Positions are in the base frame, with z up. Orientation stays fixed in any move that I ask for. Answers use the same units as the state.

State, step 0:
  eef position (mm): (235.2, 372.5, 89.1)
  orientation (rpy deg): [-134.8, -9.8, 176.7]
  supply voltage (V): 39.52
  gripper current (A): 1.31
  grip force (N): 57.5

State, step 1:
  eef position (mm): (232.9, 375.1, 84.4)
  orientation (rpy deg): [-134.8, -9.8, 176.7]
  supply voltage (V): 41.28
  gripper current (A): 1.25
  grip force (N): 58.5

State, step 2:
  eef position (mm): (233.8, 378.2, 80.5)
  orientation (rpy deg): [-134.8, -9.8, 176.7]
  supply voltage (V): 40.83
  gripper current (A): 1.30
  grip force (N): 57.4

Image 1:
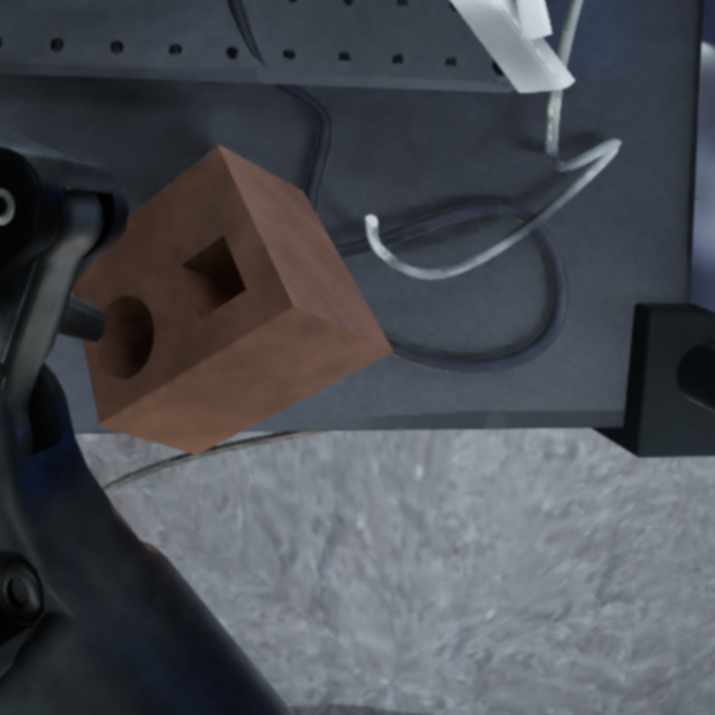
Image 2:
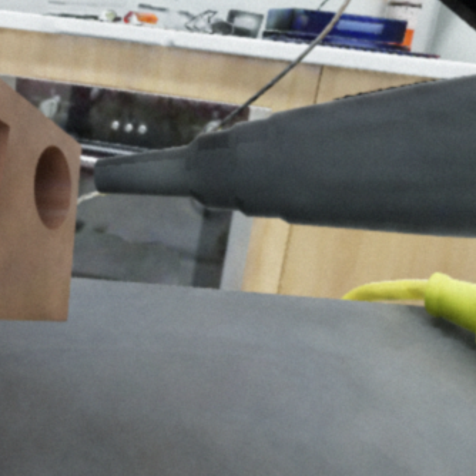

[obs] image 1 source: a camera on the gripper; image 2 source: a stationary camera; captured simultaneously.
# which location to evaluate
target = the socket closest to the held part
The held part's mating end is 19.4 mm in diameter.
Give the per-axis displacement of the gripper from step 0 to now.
(-1.4, 5.7, -8.6)
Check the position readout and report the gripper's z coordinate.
80.5
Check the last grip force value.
57.4 N
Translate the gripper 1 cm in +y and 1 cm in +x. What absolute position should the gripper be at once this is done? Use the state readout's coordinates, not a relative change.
(243.8, 388.2, 80.5)
